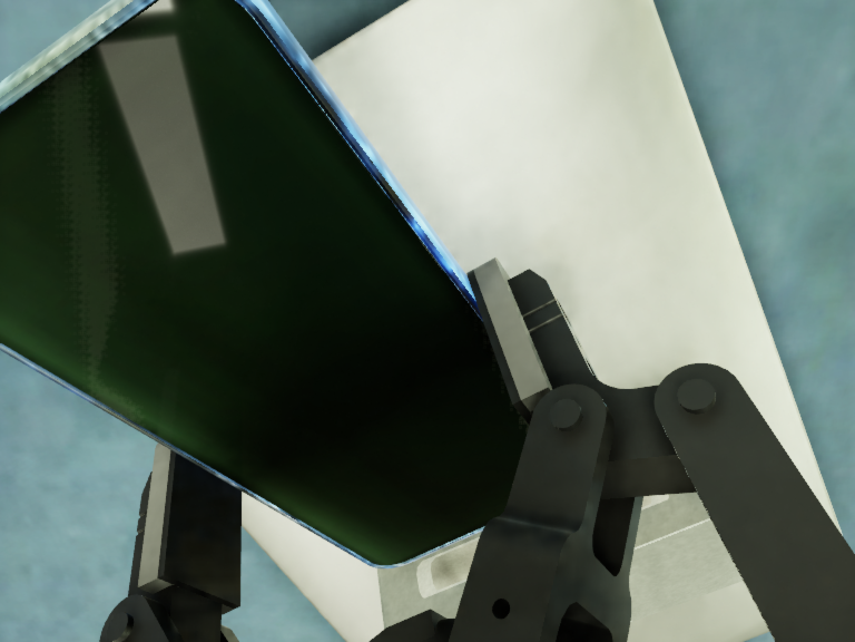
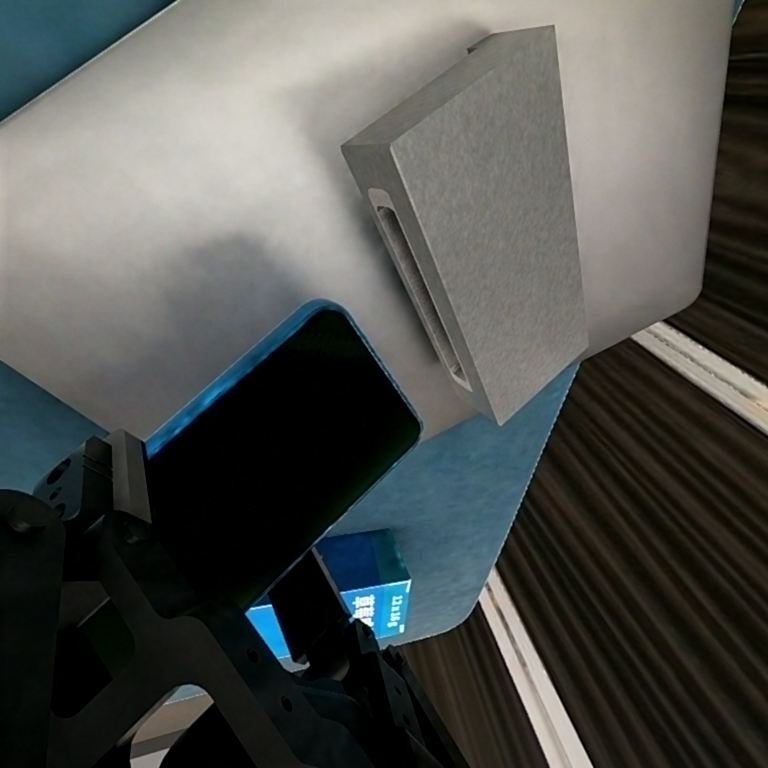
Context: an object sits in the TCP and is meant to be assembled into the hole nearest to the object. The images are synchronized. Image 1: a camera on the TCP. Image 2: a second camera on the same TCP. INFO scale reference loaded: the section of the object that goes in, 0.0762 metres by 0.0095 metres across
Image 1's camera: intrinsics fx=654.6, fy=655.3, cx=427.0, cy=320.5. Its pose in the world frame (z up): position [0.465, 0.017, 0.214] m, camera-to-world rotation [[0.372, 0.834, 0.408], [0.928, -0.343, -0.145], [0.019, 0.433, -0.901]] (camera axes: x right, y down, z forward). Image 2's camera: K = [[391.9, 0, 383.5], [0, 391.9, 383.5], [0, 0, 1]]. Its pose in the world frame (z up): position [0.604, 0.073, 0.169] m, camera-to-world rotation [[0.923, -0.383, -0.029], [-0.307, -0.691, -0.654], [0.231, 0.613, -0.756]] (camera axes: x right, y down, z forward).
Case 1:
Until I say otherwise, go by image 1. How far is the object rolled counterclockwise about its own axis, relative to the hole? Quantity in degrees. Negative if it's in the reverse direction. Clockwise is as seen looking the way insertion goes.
0
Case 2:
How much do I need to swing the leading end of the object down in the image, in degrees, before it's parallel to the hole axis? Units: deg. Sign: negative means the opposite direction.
+3
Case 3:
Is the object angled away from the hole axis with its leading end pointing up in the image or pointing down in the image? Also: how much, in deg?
3 degrees up
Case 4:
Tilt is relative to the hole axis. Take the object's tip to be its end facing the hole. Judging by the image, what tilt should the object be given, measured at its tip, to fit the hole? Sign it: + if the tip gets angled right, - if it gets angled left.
-2°
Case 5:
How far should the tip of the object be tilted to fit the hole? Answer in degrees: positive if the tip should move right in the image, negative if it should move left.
-2°
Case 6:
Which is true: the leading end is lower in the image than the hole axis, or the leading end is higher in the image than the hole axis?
Lower
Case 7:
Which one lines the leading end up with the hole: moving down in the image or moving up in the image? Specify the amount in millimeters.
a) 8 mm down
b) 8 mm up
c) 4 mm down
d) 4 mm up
d
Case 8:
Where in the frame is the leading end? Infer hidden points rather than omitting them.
(487, 515)
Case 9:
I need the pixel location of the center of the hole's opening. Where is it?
(535, 533)
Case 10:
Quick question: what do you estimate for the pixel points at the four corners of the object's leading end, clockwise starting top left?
(393, 544), (581, 458), (592, 484), (397, 570)
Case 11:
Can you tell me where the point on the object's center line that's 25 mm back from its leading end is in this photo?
(450, 483)
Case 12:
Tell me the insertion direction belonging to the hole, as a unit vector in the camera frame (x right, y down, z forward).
[0.45, 0.61, 0.66]
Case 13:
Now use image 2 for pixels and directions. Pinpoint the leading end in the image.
(386, 368)
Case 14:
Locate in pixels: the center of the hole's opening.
(428, 308)
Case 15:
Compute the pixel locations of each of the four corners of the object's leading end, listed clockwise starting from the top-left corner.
(331, 294), (344, 302), (428, 425), (415, 414)
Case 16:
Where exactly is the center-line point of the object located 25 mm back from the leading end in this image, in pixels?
(334, 416)
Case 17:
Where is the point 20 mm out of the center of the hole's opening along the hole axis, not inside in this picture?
(386, 342)
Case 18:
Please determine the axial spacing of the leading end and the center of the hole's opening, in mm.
25
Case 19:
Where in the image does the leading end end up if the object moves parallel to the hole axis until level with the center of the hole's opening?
(438, 324)
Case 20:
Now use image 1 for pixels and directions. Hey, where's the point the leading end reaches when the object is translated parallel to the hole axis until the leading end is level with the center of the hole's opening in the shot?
(517, 547)
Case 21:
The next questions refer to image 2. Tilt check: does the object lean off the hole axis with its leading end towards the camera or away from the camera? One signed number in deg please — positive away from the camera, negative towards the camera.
0
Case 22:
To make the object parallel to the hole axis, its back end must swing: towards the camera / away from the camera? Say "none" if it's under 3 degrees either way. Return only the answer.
none
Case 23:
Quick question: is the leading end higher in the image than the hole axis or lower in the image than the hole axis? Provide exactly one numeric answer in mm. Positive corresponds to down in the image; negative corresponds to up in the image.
+7
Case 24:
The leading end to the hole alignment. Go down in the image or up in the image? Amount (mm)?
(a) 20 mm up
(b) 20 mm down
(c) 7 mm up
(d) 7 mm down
c
